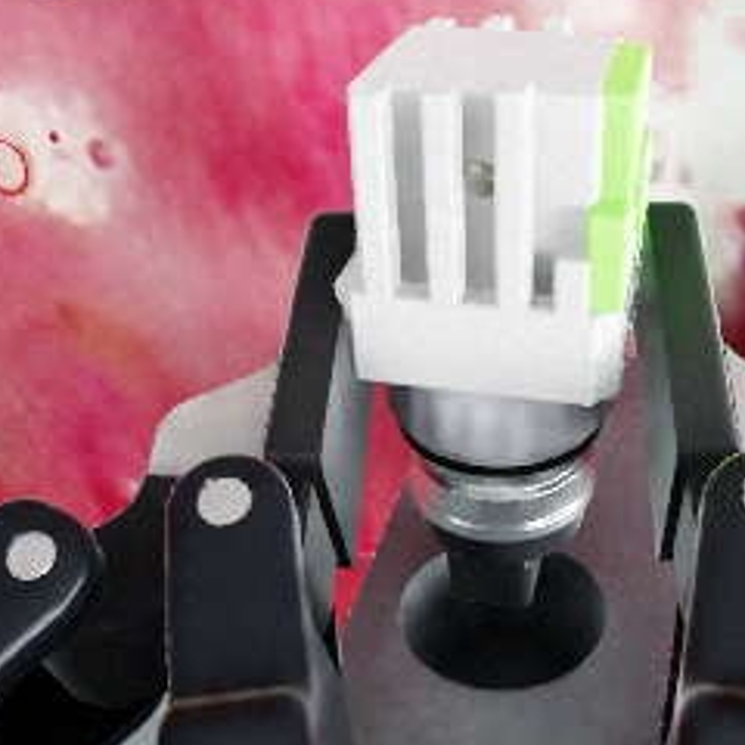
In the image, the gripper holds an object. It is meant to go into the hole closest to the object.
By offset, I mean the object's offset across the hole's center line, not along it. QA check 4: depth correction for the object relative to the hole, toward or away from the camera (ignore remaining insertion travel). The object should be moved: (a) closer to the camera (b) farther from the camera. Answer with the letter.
a
